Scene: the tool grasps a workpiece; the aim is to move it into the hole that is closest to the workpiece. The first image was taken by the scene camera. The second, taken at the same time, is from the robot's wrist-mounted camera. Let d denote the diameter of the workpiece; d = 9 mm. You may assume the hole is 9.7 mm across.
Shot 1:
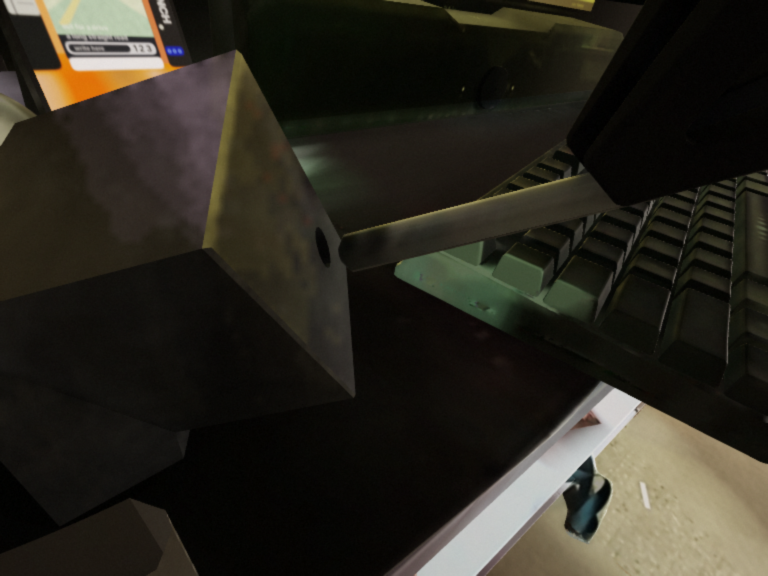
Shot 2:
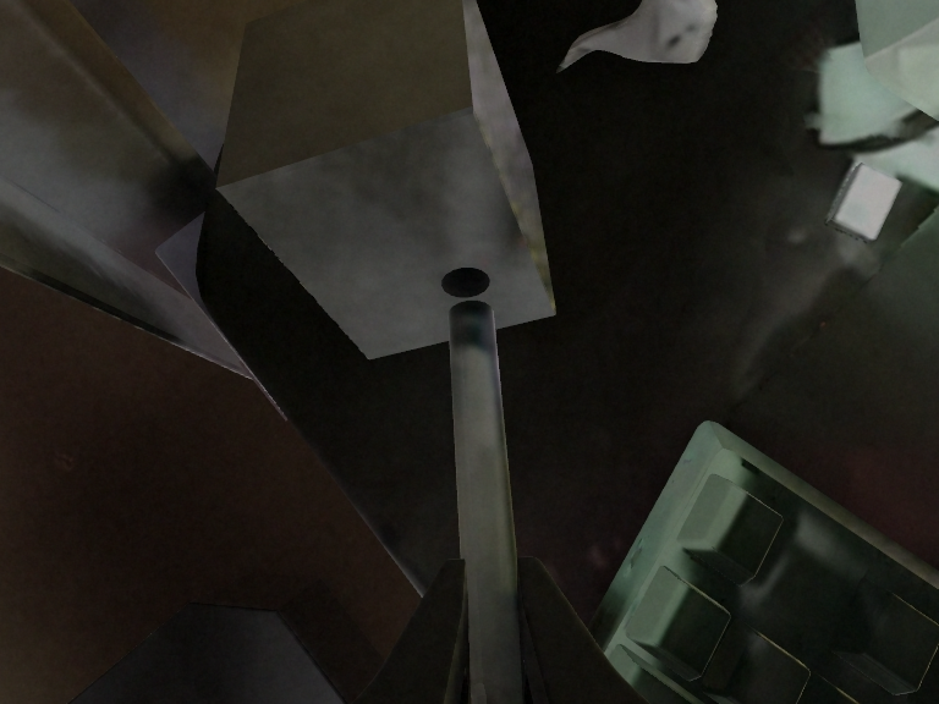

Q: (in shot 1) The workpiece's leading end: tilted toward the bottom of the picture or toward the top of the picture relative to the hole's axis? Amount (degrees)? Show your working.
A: Leading end at [340, 255]
50 mm back along its center line: [555, 202]
If it were straight, that would be at [554, 202]
The difference has a component of 0.1 px toward the top of the picture
At about 4.54 px/mm, that's 0.1 / 4.54 = 0.0 mm
Its back end leans asin(0.0 / 50) = 0° that way
Answer: 0 degrees
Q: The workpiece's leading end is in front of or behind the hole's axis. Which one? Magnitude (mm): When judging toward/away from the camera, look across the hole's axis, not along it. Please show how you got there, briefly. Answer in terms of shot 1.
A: Shot 1: leading end at [340, 255], hole at [323, 247]
Shot 2: leading end at [470, 306], hole at [465, 283]
Let g be the gap along the axis, d the offset away from shot 1's camera, and s the offset downward in shot 1
s ≈ 2.8 mm
In shot 1 it looks 3.6 mm out along the axis: 0.97 g + 0.26 d = 3.6
In shot 2 it looks 0.5 mm across the axis (right is positive): 0.83 d - 0.55 s = 0.5
Solving: g = 3.1 mm, d = 2.5 mm
Answer: 2.5 mm behind
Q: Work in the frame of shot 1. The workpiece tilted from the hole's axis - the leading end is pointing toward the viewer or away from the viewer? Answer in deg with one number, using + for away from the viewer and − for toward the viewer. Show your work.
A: Leading end at [340, 255]
50 mm back along its center line: [555, 202]
If it were straight, that would be at [554, 202]
The difference has a component of 0.4 px toward the viewer
At about 1.36 px/mm, that's 0.4 / 1.36 = 0.3 mm
Its back end leans asin(0.3 / 50) = 0° that way
Answer: 0
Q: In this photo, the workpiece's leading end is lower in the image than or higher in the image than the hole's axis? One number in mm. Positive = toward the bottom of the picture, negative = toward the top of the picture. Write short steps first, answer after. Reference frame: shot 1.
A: Leading end at [340, 255], hole at [323, 247]
Gap along the axis ≈ 3.1 mm
Pushed straight in, it lands at [328, 258]
Its miss has a component of 11.8 px toward the bottom of the picture
Scale that way ≈ 4.25 px/mm
Offset = 11.8 / 4.25 = 2.8 mm
Answer: 2.8
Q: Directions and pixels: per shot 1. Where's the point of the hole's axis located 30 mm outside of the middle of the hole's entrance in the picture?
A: [450, 215]
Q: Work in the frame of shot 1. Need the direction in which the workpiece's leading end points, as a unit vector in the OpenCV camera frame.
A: [-0.96, 0.22, 0.15]
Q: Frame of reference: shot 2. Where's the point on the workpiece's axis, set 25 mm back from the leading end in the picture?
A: [478, 415]
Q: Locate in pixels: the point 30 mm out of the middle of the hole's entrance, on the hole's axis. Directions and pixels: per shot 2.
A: [476, 416]
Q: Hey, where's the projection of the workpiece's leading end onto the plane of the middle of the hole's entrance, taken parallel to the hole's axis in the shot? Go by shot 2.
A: [469, 293]
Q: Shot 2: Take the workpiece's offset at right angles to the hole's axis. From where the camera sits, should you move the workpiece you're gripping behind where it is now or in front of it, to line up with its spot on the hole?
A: In front
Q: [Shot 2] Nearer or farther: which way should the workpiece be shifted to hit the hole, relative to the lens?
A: Nearer
